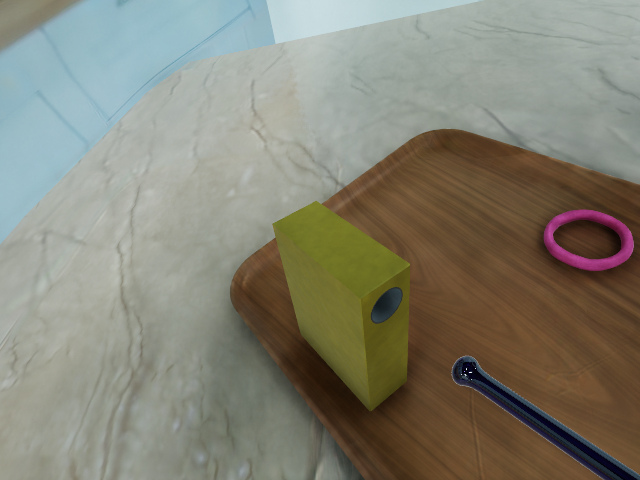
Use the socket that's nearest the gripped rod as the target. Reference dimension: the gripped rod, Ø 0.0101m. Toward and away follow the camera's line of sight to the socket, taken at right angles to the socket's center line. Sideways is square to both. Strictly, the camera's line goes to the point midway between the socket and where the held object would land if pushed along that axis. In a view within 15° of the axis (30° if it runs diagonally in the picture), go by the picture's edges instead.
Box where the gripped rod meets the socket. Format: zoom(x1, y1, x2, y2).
zoom(290, 210, 560, 480)
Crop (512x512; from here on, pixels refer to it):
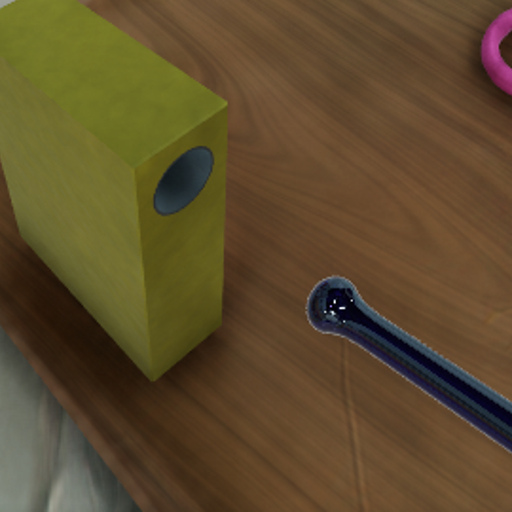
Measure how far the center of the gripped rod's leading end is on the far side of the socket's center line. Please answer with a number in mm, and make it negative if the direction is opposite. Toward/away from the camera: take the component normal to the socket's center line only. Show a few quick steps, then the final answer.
Leading end at [313, 291], socket at [184, 181]
Gap along the axis ≈ 28.3 mm
Pushed straight in, it lands at [197, 197]
Its miss has a component of 20.6 px away from the camera
Scale that way ≈ 2.42 px/mm
Offset = 20.6 / 2.42 = 8.5 mm
Answer: 8.5
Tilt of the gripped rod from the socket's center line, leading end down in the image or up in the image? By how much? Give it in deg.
Down, 5°
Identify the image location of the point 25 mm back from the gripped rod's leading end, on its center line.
[455, 388]
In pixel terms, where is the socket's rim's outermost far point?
[198, 192]
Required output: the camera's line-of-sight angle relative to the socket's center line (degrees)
62°
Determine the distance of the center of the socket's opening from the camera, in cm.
14.6 cm
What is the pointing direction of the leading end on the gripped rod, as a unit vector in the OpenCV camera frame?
[-0.64, -0.38, 0.66]
